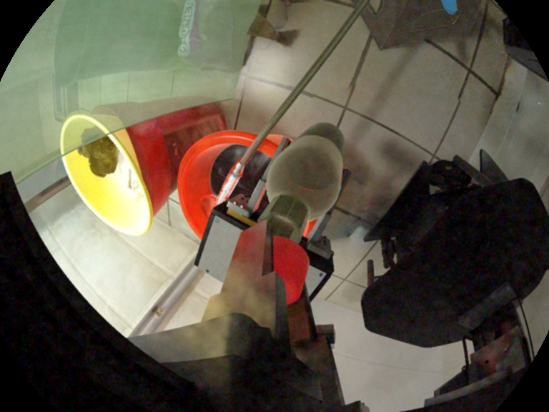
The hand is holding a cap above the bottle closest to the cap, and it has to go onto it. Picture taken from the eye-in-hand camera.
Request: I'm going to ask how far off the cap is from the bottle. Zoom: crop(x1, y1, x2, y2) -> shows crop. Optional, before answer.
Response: crop(230, 170, 350, 290)
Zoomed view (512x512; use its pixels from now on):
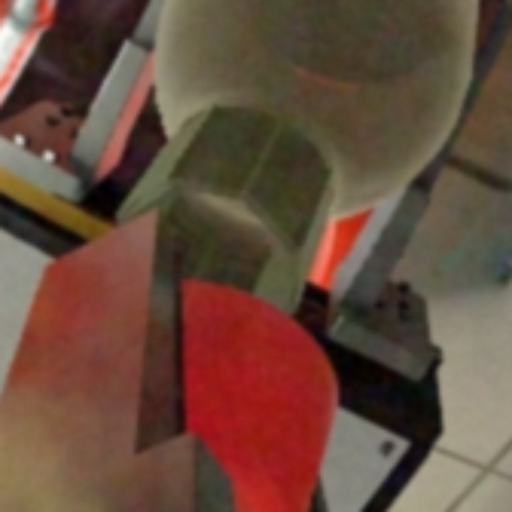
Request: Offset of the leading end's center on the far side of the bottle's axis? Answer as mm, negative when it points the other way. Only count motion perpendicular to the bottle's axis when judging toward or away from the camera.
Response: 8.3
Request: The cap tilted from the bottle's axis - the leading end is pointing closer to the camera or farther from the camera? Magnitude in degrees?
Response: 1° closer
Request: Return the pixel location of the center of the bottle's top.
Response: (205, 263)
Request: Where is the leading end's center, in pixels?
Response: (219, 367)
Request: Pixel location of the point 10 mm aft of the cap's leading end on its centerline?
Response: (194, 424)
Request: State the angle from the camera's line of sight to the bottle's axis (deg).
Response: 42
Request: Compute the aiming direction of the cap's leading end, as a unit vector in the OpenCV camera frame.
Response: [0.32, -0.51, 0.80]
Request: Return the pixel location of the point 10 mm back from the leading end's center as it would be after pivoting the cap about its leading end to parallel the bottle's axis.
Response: (195, 424)
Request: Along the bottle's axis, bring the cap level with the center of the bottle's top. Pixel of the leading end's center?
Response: (236, 328)
